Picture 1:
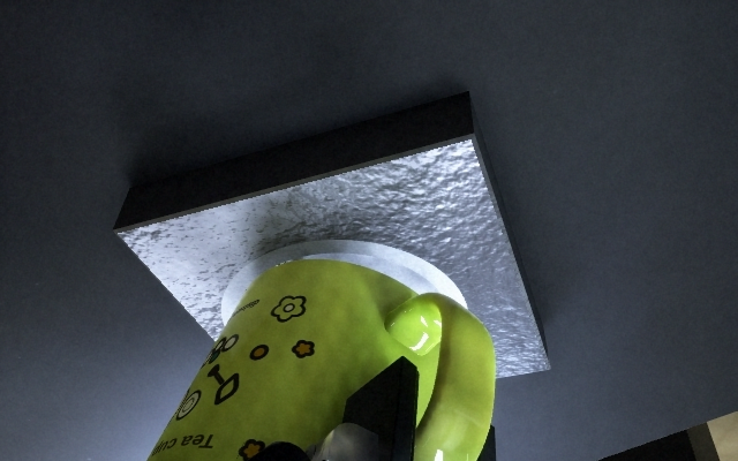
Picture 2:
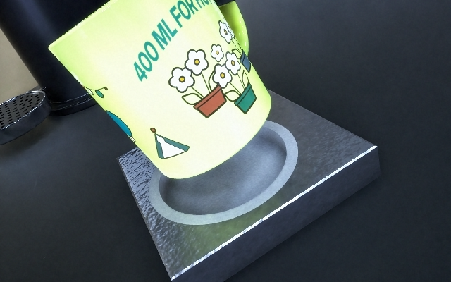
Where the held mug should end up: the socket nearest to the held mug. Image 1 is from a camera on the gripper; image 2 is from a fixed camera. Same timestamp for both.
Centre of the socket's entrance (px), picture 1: [344, 324]
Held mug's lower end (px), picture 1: [348, 340]
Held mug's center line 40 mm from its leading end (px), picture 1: [312, 433]
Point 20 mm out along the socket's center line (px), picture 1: [341, 366]
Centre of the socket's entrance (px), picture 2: [220, 163]
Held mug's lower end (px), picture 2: [214, 131]
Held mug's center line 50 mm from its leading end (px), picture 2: [167, 67]
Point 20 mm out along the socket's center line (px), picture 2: [210, 139]
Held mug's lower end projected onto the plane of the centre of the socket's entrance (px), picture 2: [222, 151]
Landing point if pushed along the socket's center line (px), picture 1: [350, 304]
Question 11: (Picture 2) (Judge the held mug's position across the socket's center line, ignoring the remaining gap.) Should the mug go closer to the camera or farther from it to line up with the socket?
Closer
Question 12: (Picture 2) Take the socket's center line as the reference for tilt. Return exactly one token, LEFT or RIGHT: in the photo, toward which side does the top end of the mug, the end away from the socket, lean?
LEFT
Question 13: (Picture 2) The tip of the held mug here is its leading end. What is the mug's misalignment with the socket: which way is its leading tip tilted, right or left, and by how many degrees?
Right, 13 degrees
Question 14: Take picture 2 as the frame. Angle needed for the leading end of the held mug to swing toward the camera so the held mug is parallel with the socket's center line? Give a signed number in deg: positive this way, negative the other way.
-6
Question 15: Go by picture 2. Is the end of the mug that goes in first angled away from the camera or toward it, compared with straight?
toward
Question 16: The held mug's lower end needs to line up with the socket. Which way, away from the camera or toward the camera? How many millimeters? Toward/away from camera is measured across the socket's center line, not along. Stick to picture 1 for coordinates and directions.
Away, 13 mm
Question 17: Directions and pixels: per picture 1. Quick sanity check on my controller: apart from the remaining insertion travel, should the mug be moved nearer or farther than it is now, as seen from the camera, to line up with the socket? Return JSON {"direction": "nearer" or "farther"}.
{"direction": "farther"}
